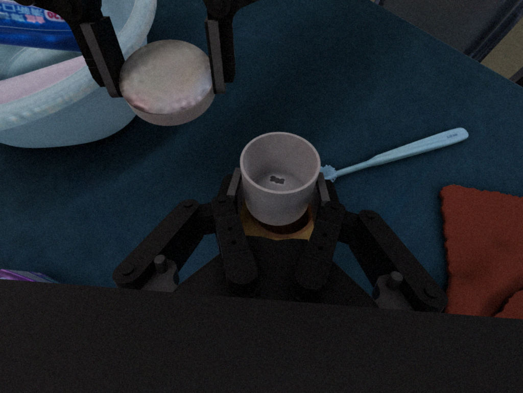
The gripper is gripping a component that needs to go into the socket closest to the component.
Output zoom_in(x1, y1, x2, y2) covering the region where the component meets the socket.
zoom_in(220, 140, 360, 280)
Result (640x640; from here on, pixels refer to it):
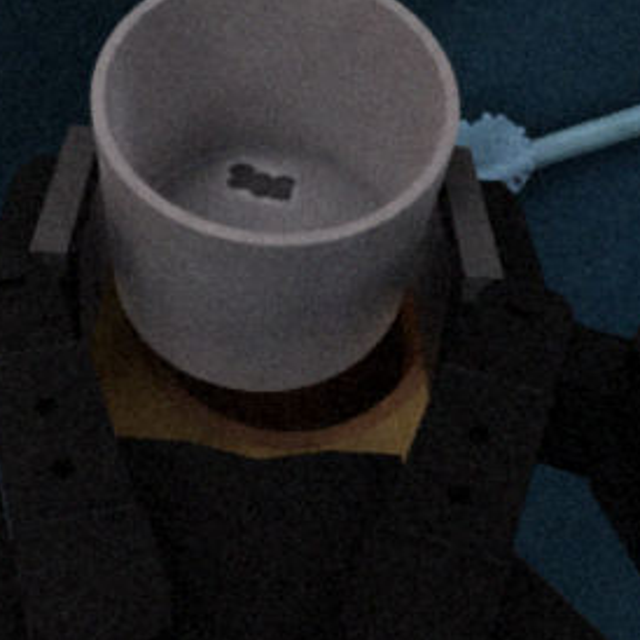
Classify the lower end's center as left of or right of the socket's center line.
left
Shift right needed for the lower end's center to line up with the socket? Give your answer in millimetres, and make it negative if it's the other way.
5.4
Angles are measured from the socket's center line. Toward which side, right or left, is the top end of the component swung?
left
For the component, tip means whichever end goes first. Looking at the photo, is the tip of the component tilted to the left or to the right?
To the right.
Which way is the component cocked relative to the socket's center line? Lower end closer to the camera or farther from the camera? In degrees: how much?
11° closer
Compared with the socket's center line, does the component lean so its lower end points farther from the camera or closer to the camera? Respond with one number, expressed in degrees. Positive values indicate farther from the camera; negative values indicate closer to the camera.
-11
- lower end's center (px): [258, 266]
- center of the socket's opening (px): [286, 288]
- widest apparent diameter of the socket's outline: 291 px
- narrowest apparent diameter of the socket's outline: 272 px
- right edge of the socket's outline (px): [430, 317]
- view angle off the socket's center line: 20°
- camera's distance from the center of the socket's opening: 20.5 cm
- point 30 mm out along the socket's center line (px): [302, 221]
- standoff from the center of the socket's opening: 8.1 mm
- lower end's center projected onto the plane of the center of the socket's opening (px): [256, 283]
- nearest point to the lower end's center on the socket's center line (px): [290, 272]
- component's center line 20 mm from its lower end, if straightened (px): [266, 220]
